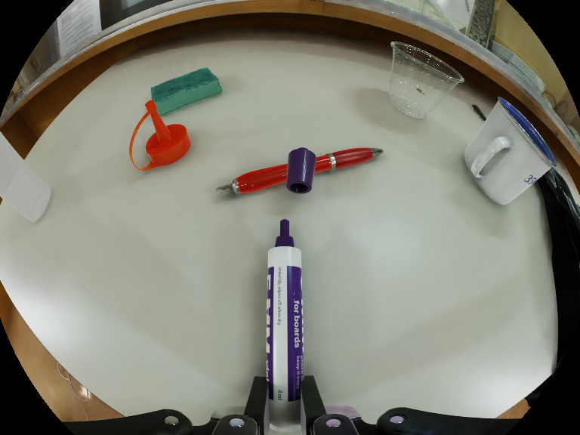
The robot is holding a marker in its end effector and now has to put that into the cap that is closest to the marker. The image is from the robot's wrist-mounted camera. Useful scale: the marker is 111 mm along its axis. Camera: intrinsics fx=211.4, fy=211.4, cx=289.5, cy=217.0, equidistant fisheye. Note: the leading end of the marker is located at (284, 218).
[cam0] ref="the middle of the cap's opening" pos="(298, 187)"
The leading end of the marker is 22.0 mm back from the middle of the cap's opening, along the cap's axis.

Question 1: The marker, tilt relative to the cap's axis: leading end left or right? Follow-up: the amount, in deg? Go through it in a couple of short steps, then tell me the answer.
Leading end at (284, 218)
50 mm back along its center line: (284, 311)
If it were straight, that would be at (272, 310)
The difference has a component of 11.9 px right
At about 2.05 px/mm, that's 11.9 / 2.05 = 5.8 mm
Its tail end leans asin(5.8 / 50) = 7° that way, so its leading end points left
=> 7° left
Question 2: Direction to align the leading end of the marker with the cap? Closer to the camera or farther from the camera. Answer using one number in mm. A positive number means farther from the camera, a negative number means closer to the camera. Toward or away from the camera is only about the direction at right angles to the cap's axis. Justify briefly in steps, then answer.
Leading end at (284, 218), cap at (298, 187)
Gap along the axis ≈ 22.0 mm
Pushed straight in, it lands at (289, 184)
Its miss has a component of 2.6 px closer to the camera
Scale that way ≈ 0.83 px/mm
Offset = 2.6 / 0.83 = 3.1 mm
=> 3.1
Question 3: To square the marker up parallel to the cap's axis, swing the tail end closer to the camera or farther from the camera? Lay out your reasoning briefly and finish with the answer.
If it were straight, the marker would be seen about 69° from end-on
It's seen about 63° from end-on
Its tail end leans 69 - 63 = 6° closer to the camera, so its leading end points farther from the camera
=> farther
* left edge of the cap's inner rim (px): (289, 186)
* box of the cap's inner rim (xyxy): [289, 183, 308, 192]
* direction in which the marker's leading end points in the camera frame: [-0.01, -0.89, 0.46]
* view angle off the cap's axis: 60°
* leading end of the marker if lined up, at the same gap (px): (295, 221)
